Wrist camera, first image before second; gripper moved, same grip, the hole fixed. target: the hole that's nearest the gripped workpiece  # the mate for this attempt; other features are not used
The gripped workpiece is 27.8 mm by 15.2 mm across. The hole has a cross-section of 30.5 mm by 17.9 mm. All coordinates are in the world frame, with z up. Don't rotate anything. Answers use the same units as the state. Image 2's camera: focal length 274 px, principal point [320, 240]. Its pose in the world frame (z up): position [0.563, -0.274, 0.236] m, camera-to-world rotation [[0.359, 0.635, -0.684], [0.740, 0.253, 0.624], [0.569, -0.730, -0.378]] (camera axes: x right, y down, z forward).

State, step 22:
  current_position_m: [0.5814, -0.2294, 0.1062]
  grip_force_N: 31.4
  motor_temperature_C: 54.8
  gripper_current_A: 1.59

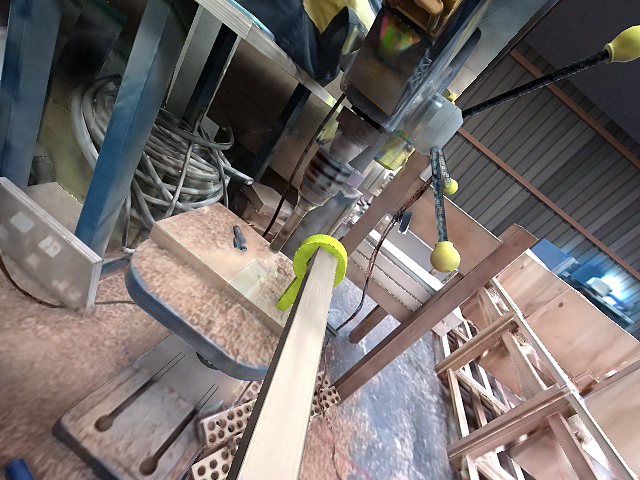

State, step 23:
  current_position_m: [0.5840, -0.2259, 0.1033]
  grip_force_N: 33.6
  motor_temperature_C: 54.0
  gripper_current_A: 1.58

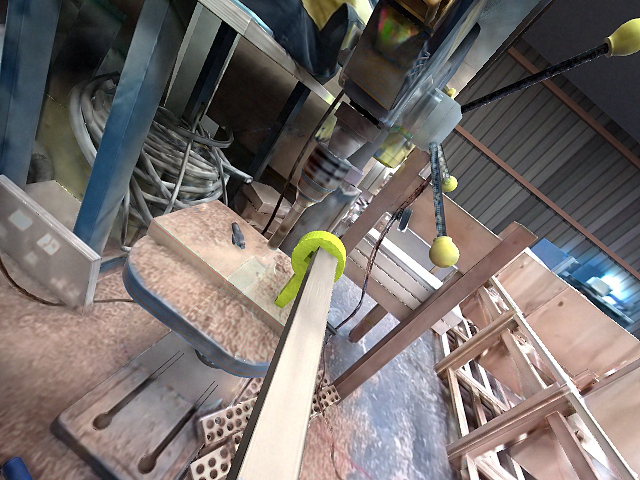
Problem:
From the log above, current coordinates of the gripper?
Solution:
[0.5840, -0.2259, 0.1033]

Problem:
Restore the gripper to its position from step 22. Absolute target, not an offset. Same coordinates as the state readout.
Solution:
[0.5814, -0.2294, 0.1062]
